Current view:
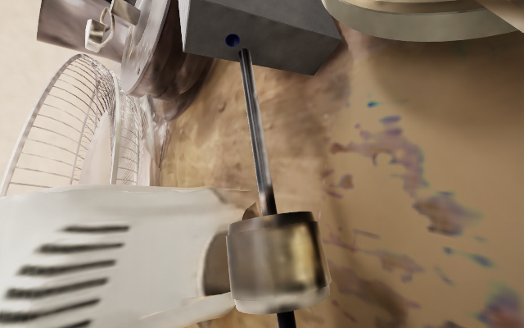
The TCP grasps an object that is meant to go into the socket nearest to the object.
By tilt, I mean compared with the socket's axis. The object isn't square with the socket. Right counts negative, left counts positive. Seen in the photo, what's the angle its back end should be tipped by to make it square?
-3°

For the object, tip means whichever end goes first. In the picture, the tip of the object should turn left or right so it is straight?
left

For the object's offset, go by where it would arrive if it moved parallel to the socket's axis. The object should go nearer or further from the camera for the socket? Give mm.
Nearer, 4.2 mm.

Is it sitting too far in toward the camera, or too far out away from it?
Too far out away from it

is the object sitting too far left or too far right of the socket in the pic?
too far right

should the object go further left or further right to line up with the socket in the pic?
further left
